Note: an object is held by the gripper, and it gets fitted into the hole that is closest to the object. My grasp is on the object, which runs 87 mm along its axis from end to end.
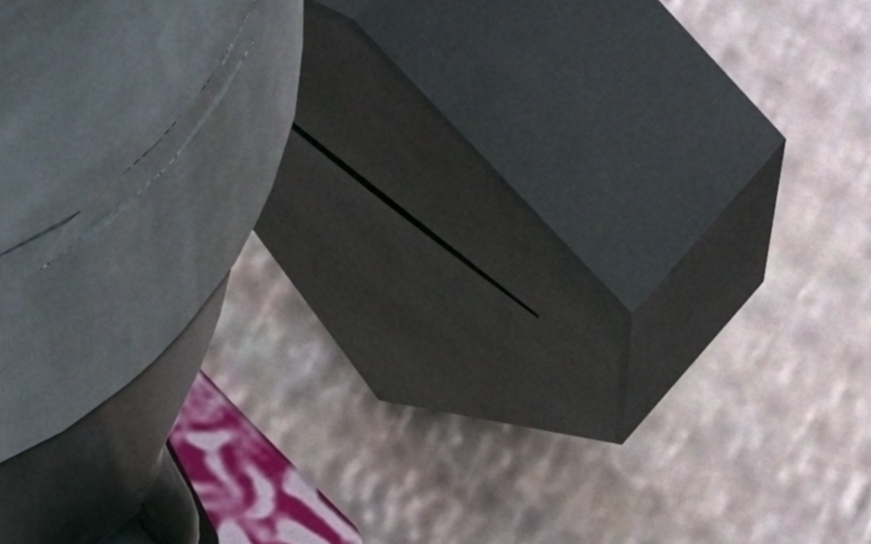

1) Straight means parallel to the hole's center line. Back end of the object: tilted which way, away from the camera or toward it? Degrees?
Toward the camera, 12°
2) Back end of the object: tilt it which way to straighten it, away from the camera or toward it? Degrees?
Away from the camera, 12°
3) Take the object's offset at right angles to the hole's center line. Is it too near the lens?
No
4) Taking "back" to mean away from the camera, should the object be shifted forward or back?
forward
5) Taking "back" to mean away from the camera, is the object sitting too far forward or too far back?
too far back
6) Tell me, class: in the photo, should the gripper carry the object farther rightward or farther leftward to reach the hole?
It should carry it farther leftward.
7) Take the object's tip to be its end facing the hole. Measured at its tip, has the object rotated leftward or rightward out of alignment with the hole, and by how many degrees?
Rightward, 10°
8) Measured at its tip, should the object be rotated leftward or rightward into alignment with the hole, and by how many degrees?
Leftward, 10°
